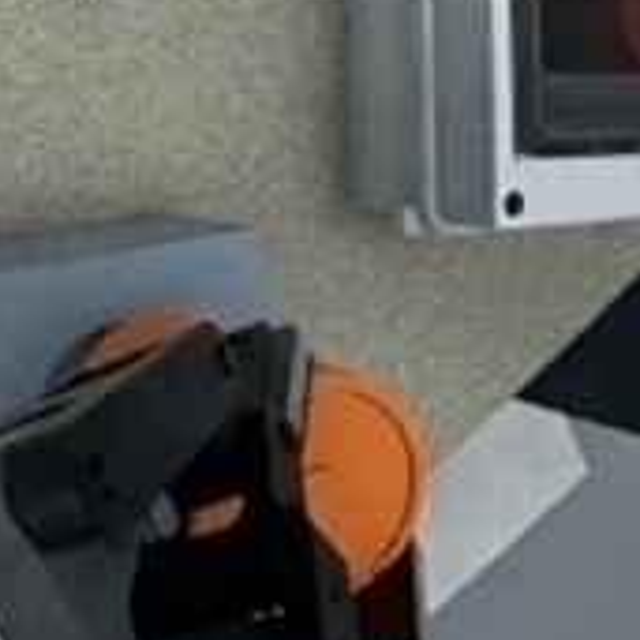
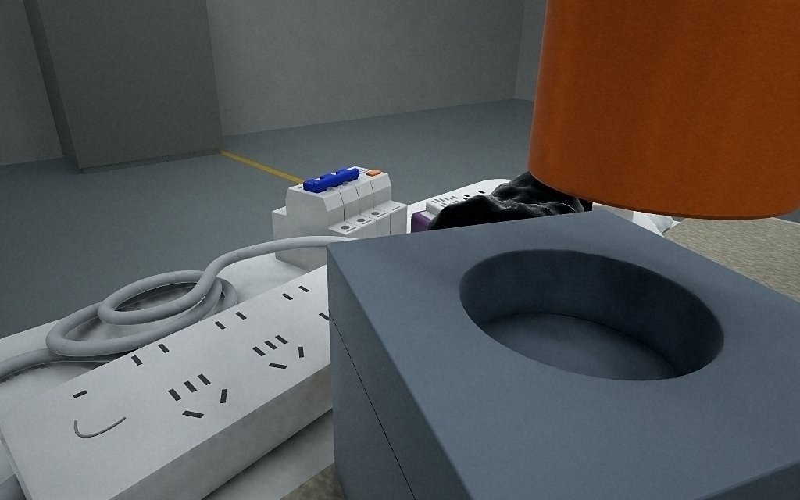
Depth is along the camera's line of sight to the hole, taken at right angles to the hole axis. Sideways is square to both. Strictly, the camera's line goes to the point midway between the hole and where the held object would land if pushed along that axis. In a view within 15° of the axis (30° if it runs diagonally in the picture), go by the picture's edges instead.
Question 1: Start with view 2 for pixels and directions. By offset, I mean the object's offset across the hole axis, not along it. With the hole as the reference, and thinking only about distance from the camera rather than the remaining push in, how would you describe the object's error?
Further from the camera than the target
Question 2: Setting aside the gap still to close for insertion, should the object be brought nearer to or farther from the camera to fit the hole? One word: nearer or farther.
nearer
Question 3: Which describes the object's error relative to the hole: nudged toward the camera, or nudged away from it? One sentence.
It's nudged away from the camera.
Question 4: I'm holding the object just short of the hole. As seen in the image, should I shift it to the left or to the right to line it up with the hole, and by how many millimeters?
To the left, 8.0 mm
